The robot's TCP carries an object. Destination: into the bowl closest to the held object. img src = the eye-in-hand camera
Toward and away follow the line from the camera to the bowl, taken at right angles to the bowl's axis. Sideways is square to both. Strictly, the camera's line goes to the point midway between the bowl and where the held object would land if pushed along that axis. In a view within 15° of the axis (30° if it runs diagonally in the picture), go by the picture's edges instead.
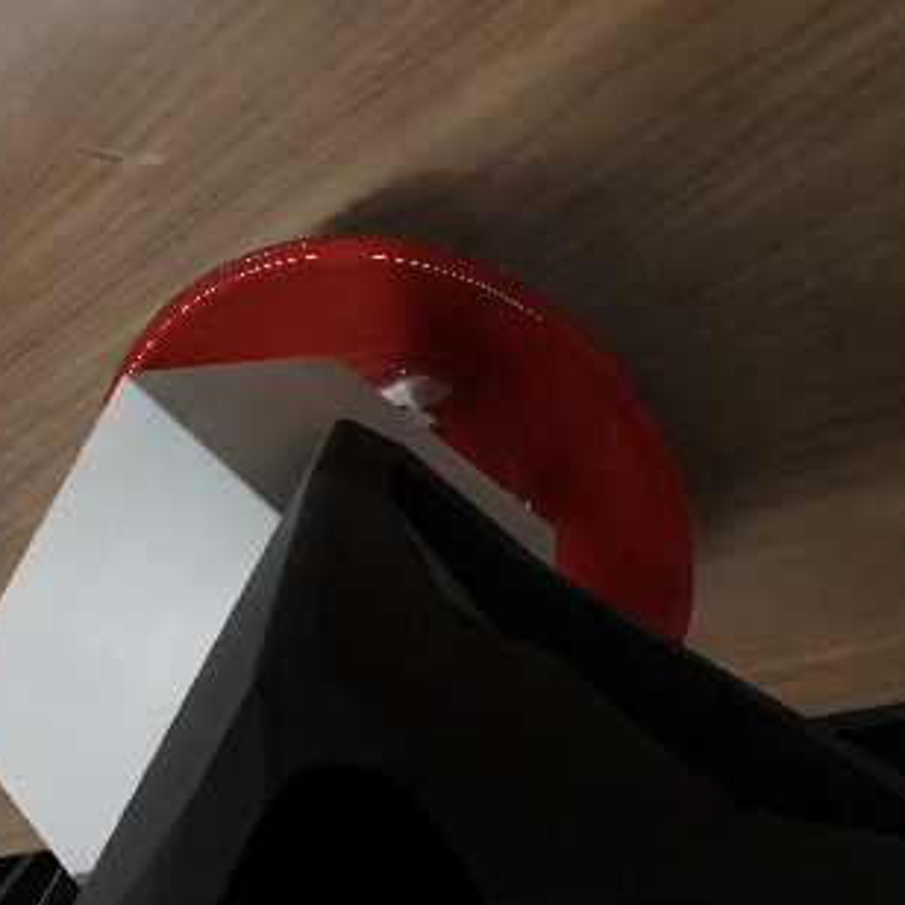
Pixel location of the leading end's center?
(360, 539)
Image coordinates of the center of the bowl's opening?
(347, 556)
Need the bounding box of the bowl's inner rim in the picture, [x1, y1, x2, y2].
[117, 266, 663, 805]
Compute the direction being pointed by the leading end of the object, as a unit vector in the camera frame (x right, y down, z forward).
[0.32, -0.04, 0.95]
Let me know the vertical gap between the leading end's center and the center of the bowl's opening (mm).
6.9 mm
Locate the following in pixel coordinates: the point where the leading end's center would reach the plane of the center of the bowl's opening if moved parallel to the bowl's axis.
(369, 525)
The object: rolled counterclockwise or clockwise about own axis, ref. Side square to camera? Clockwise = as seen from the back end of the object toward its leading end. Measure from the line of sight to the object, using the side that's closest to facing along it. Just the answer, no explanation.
counterclockwise
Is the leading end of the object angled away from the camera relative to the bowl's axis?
yes
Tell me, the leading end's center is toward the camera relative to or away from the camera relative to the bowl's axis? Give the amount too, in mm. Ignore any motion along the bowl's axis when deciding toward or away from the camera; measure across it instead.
toward, 11.5 mm
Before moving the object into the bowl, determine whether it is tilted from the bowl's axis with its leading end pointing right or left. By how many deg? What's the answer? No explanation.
right, 6.2°
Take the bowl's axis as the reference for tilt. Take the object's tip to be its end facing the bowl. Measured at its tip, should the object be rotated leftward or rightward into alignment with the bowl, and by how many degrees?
Leftward, 6.2°
